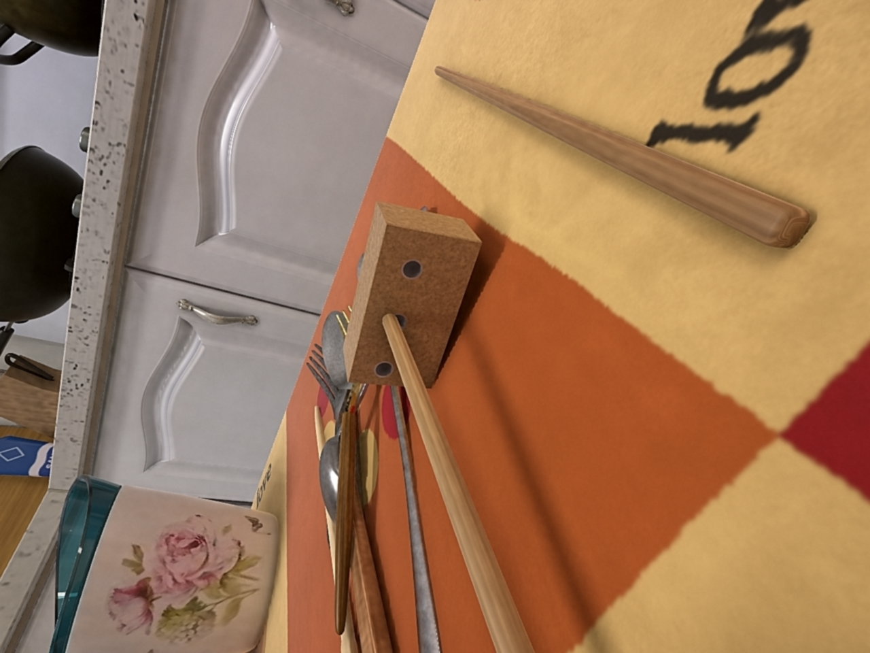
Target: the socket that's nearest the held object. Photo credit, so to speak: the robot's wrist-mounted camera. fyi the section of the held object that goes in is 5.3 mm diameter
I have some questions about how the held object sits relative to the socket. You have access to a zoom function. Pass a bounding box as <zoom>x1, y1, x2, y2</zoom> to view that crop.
<zoom>340, 290, 440, 390</zoom>
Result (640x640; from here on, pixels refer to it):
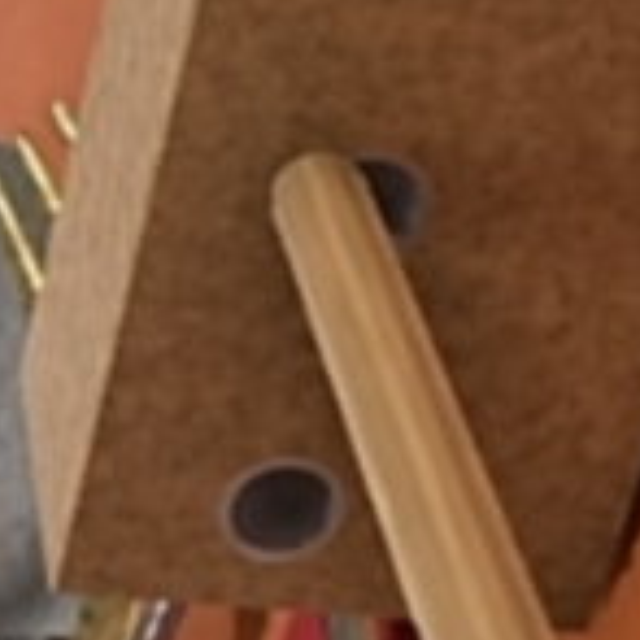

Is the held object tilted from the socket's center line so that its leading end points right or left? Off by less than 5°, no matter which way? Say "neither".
neither

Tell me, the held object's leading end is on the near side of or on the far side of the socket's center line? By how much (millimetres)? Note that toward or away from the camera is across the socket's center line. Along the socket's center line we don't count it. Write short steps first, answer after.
Leading end at x=314, y=182, socket at x=367, y=208
Gap along the axis ≈ 0.6 mm
Pushed straight in, it lands at x=312, y=177
Its miss has a component of 46.3 px to the near side
Scale that way ≈ 15.43 px/mm
Offset = 46.3 / 15.43 = 3.0 mm
Final answer: 3.0 mm to the near side

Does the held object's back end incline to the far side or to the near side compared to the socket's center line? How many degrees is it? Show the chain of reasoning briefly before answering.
If it were straight, the held object would be seen about 32° from end-on
It's seen about 40° from end-on
Its back end leans 40 - 32 = 8° to the far side, so its leading end points to the near side
Final answer: 8° to the far side
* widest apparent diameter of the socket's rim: 112 px
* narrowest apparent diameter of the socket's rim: 94 px
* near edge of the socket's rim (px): x=353, y=162
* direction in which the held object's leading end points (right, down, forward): [-0.30, -0.61, 0.74]
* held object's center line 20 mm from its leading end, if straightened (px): x=378, y=392
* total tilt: 8°
